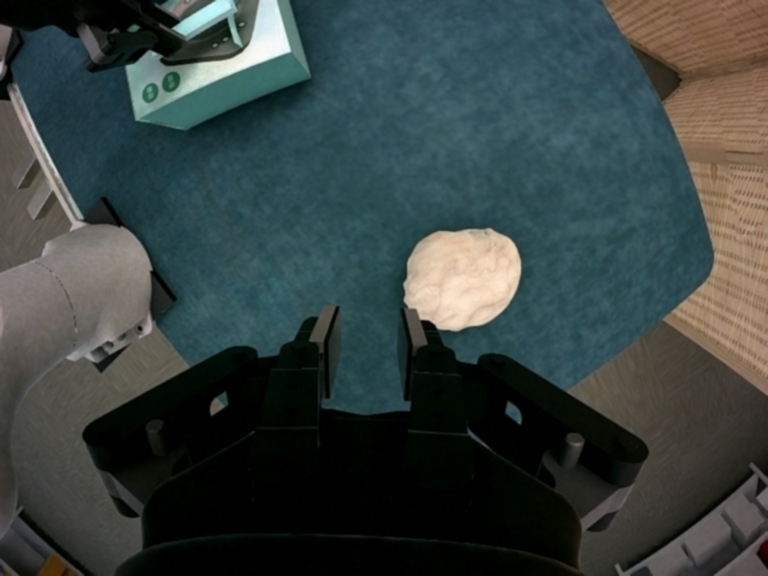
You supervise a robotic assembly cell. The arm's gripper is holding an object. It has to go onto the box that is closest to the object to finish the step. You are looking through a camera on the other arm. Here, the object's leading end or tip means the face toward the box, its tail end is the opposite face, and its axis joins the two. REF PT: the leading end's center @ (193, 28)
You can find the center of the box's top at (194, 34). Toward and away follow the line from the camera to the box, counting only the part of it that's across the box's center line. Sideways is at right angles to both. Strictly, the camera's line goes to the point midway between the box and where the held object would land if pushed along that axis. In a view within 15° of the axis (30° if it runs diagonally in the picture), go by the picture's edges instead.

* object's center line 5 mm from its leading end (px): (190, 25)
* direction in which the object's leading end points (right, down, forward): [0.06, -0.09, 0.99]
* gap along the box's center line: 23.6 mm
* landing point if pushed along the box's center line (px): (204, 36)
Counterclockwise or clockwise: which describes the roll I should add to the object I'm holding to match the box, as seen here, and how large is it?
Clockwise, 9°.
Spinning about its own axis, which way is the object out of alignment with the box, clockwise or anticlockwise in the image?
It's out anticlockwise.
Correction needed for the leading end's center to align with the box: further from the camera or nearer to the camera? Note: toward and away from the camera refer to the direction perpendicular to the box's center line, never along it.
further
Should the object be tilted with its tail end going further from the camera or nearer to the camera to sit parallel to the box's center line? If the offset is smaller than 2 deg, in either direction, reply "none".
nearer
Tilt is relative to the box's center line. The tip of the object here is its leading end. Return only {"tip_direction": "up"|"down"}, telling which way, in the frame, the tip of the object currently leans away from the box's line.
{"tip_direction": "down"}
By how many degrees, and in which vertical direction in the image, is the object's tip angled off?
7° down
